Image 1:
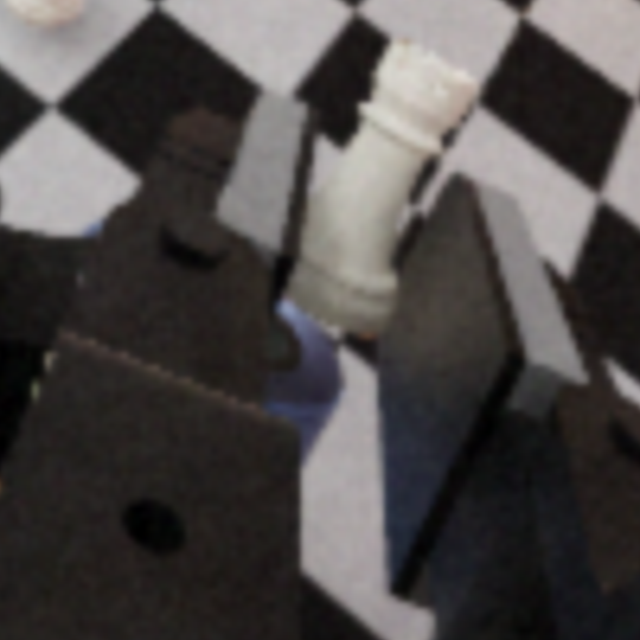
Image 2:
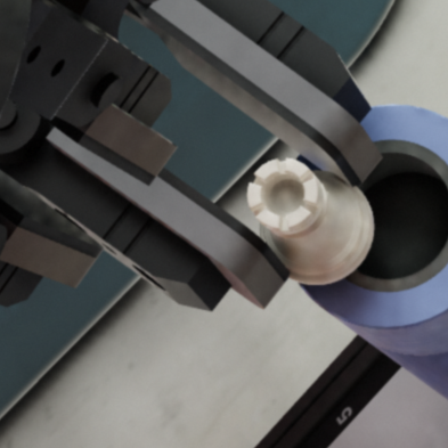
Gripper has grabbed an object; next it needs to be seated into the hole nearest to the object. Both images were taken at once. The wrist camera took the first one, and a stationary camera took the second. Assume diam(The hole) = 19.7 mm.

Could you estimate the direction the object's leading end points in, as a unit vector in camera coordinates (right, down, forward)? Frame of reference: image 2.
[0.16, 0.21, 0.96]

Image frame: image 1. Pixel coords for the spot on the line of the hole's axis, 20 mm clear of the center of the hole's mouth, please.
(299, 152)

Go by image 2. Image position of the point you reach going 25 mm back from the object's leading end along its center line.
(287, 198)

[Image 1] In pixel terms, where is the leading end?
(314, 290)

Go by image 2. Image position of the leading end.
(318, 229)

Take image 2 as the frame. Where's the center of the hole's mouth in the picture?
(389, 215)

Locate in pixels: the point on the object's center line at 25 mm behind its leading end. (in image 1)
(420, 91)

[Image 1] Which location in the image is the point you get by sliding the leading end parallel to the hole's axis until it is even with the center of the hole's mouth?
(276, 359)

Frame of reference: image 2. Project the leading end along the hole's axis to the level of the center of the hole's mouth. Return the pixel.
(329, 238)

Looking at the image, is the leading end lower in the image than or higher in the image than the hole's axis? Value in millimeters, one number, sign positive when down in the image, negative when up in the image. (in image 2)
3.3

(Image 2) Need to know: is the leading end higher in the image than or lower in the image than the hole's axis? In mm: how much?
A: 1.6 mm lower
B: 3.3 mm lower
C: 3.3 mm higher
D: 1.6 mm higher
B

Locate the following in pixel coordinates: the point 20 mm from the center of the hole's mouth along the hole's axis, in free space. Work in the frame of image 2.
(366, 193)

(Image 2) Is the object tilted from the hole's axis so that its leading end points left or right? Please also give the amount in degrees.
left, 1°

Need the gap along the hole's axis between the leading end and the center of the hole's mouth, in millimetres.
8.8 mm

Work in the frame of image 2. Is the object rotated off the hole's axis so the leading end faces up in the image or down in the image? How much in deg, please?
down, 1°

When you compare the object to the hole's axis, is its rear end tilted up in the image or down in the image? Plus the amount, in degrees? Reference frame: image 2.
up, 1°

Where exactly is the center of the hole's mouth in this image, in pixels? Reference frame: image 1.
(214, 303)

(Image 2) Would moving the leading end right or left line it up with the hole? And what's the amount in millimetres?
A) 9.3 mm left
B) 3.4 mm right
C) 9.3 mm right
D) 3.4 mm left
C

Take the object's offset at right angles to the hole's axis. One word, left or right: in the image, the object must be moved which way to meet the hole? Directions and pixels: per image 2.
right

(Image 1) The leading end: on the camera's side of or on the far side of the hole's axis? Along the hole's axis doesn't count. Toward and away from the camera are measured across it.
camera's side

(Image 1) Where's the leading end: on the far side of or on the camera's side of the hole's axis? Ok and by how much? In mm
camera's side, 4.0 mm

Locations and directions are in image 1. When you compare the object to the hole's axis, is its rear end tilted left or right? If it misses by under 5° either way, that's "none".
none

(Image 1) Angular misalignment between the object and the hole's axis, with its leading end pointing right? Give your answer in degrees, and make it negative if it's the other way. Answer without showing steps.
1
